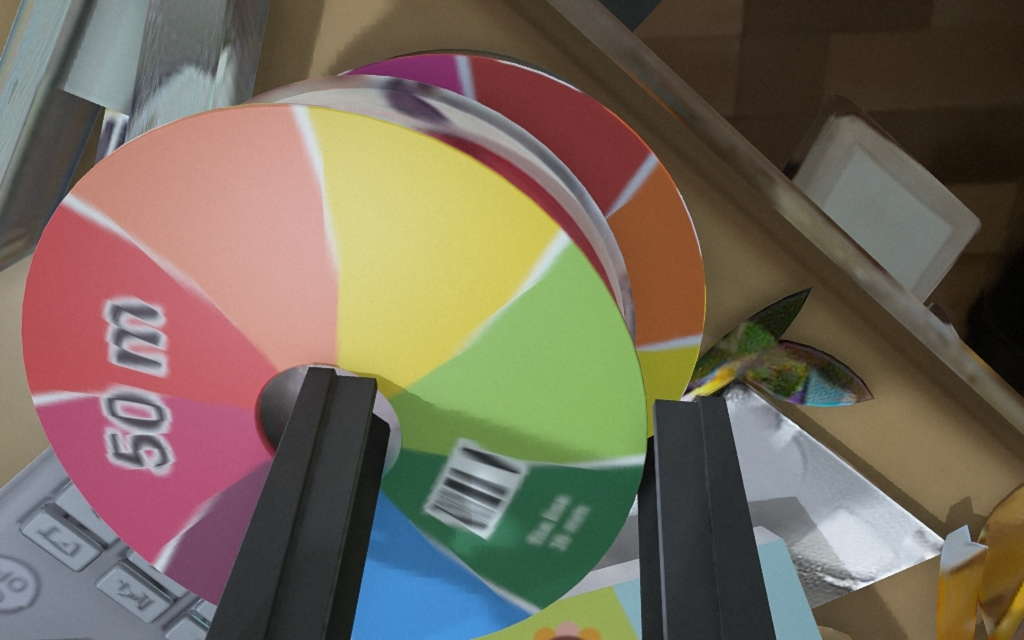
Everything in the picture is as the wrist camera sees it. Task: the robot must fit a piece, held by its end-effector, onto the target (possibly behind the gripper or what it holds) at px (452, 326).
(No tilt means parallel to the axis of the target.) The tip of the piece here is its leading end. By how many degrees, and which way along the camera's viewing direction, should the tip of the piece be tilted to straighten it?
5° away from the camera
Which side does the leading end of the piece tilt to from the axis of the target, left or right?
right
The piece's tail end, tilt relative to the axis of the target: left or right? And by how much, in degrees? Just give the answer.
left, 6 degrees
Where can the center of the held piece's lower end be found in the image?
(384, 335)
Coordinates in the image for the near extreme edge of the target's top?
(521, 64)
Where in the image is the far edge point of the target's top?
(399, 525)
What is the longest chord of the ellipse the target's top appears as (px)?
517 px
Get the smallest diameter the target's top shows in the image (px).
474 px
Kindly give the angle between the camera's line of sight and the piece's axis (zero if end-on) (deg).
32 degrees
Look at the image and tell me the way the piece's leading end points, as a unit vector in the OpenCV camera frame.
[0.10, -0.43, 0.90]
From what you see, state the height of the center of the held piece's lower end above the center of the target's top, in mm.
9.7 mm
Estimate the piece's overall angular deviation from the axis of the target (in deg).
8 degrees
